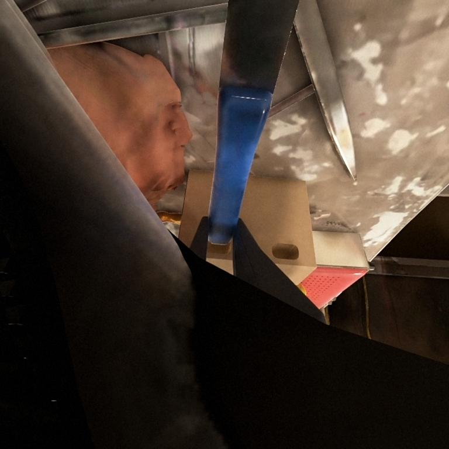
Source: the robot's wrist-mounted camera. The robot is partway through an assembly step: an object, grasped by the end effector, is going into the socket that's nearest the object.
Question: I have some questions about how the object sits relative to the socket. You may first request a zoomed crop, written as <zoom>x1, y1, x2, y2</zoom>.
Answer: <zoom>160, 170, 260, 270</zoom>
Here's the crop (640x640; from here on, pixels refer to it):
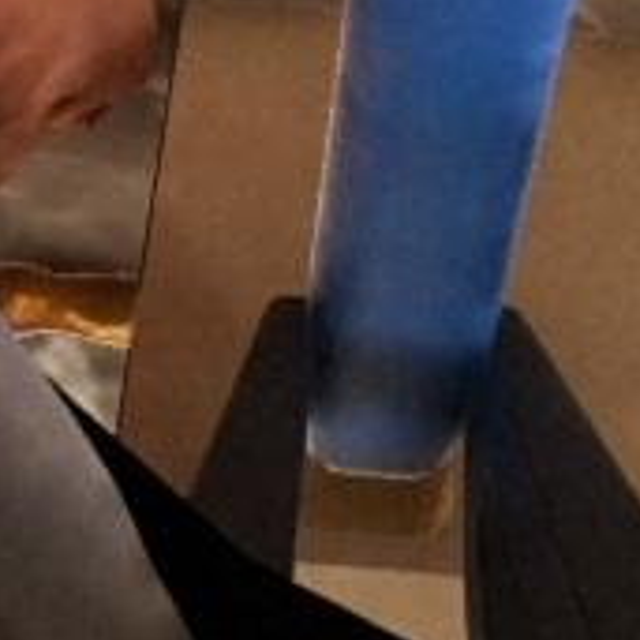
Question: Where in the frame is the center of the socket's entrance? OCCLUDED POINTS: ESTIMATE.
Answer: (365, 482)
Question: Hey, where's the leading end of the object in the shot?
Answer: (375, 453)
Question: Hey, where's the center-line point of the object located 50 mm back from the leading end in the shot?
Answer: (433, 147)
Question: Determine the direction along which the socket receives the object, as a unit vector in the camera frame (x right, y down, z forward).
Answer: [-0.09, 0.49, 0.86]
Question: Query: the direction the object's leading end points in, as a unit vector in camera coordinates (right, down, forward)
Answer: [-0.10, 0.49, 0.86]
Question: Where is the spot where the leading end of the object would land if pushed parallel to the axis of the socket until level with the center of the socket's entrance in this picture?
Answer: (367, 499)
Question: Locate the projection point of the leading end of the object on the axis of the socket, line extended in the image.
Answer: (372, 435)
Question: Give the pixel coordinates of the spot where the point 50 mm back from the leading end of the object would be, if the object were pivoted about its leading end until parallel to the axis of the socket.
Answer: (426, 147)
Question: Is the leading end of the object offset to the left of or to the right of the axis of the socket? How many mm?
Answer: right, 0.5 mm
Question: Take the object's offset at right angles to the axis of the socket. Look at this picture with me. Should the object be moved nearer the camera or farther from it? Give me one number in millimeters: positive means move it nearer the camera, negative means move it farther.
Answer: -1.9 mm
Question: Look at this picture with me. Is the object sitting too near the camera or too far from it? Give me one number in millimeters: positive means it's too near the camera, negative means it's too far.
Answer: +1.9 mm
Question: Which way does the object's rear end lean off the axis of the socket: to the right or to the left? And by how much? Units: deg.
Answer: right, 1°
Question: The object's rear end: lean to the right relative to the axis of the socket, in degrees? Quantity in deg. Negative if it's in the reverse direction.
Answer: 1
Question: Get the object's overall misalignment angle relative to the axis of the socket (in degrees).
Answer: 1°
